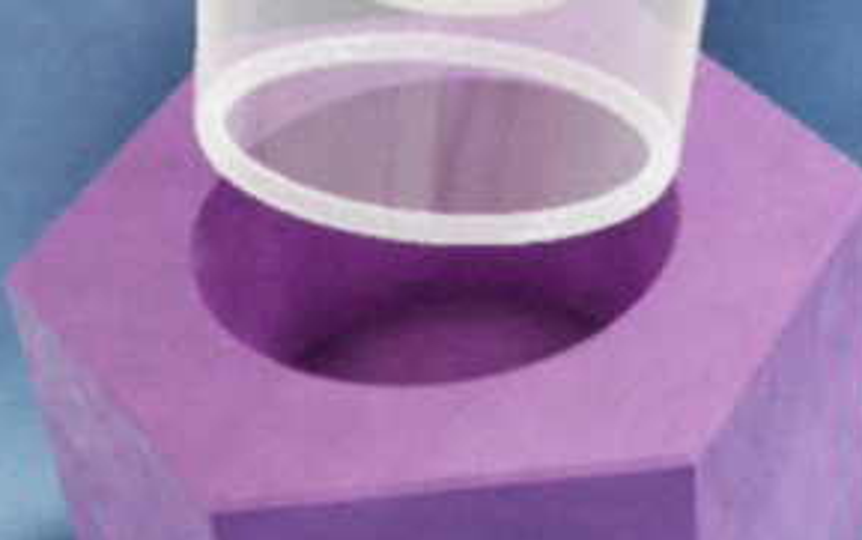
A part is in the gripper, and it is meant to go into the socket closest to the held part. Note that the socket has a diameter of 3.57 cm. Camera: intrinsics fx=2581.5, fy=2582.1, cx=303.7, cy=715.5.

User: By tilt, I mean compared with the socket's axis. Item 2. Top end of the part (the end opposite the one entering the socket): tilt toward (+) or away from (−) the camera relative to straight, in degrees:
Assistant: -12°

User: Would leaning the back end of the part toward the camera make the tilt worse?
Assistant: No

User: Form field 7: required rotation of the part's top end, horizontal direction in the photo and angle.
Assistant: Left, 11°

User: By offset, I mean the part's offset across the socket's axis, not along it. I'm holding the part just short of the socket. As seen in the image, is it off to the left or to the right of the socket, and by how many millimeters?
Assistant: To the right, 0.8 mm
